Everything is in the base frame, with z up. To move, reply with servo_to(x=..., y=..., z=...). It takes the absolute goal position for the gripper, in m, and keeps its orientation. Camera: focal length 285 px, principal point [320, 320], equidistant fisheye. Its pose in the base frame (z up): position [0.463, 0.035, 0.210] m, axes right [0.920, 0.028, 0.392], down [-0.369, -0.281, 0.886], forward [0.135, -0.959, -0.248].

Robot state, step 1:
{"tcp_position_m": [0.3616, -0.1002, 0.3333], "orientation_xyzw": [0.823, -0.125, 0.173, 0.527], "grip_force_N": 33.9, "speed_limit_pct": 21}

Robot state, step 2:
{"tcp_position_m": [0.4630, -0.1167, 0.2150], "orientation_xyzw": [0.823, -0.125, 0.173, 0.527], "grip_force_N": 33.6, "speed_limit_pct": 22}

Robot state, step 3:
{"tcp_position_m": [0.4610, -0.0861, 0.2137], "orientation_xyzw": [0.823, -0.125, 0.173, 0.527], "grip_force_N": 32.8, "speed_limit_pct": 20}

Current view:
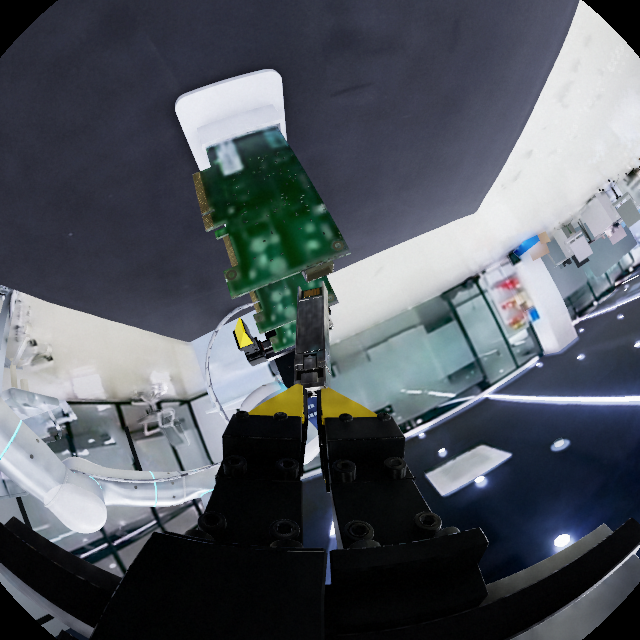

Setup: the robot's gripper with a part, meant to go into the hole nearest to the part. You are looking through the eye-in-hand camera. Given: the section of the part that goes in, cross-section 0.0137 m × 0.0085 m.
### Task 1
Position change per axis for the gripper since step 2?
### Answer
[-0.0020, 0.0306, -0.0013]
